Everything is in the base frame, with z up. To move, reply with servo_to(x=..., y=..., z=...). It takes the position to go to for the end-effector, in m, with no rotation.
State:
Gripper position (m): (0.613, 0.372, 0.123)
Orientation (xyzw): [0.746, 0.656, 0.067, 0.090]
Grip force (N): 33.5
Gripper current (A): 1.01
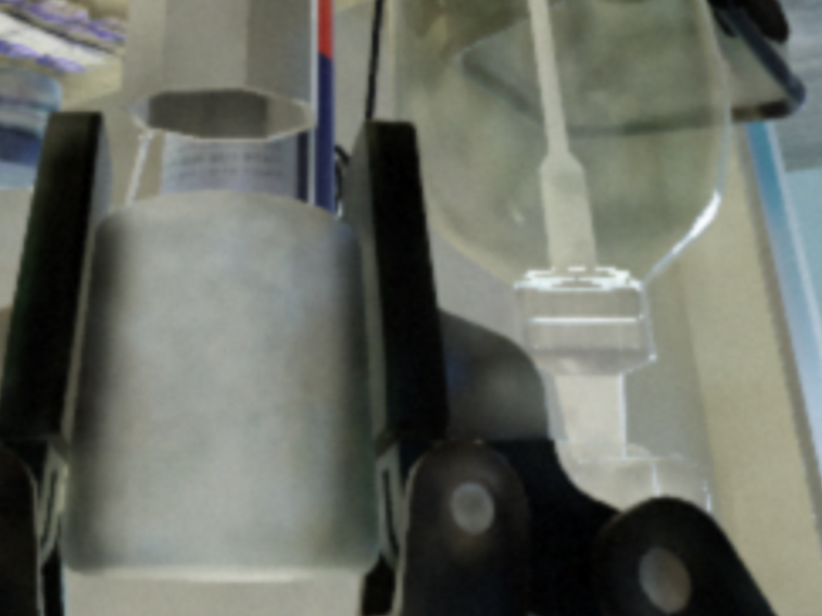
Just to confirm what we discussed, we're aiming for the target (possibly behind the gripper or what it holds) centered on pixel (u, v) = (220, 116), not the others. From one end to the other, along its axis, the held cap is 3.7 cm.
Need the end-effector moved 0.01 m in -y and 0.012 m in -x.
servo_to(x=0.601, y=0.362, z=0.123)
